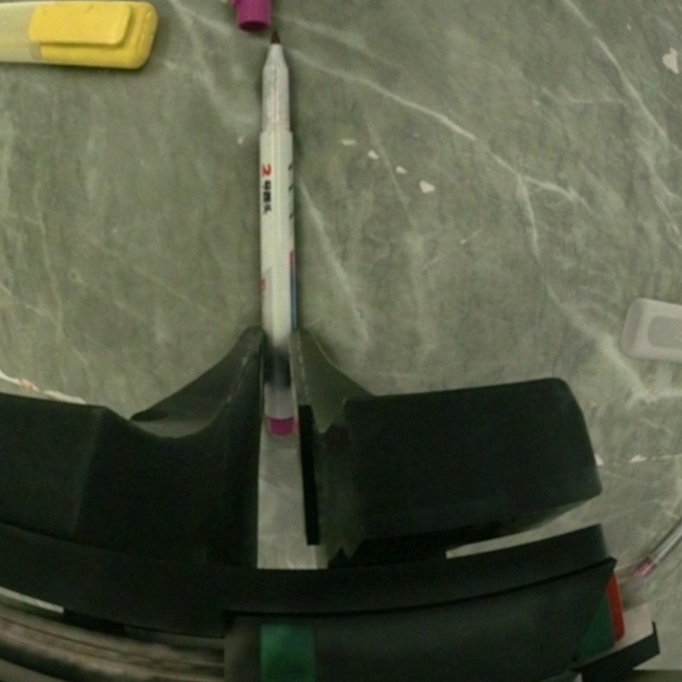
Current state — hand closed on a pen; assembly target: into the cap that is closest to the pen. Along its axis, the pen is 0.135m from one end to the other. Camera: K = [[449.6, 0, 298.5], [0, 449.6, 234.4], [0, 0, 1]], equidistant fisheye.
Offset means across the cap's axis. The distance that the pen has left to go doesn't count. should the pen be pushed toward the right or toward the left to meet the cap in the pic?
toward the left

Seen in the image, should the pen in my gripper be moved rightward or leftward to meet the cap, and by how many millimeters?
Leftward, 7 mm

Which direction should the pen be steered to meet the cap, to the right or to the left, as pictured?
It should be steered to the left.
